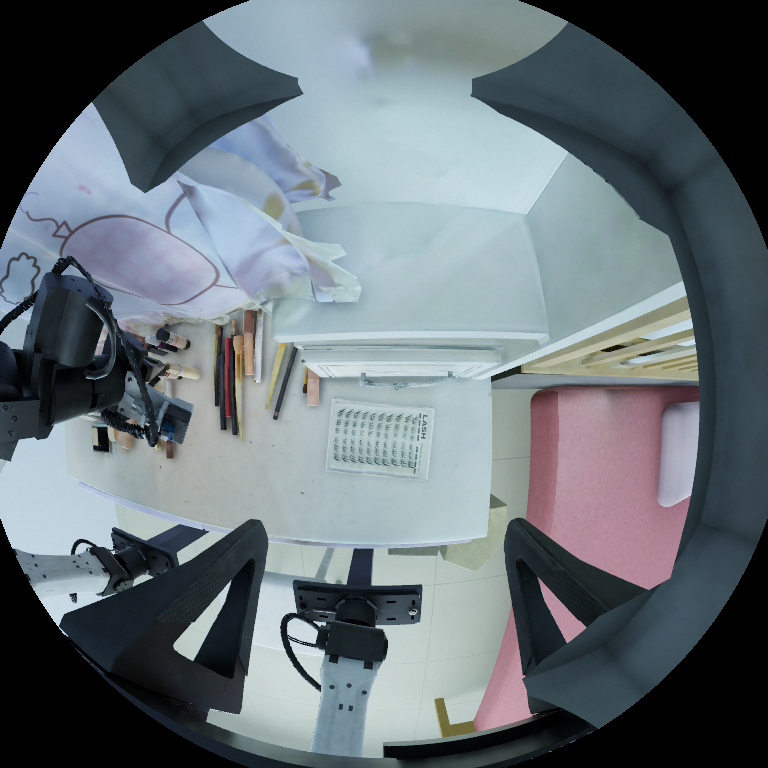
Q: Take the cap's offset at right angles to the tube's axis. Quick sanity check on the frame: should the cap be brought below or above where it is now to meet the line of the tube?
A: Above
